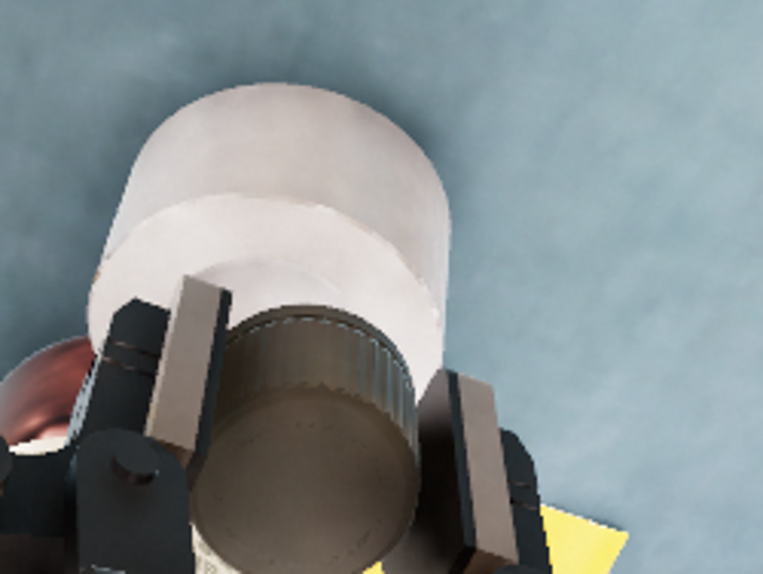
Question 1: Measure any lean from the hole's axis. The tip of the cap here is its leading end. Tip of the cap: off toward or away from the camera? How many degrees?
Away, 11°
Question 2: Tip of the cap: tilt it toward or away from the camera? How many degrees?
Toward, 11°
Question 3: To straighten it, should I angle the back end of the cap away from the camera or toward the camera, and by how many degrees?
Away from the camera, 11 degrees
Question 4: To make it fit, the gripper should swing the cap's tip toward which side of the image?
Right
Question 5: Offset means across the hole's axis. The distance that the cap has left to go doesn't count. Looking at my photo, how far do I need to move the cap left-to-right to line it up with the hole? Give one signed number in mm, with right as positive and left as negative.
-7.4 mm
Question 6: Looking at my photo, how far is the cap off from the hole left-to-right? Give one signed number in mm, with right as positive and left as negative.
+7.4 mm
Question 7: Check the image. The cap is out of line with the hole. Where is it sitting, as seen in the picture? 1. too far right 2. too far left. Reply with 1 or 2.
1
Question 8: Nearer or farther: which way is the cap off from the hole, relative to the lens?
Nearer
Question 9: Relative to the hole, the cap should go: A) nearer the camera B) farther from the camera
B
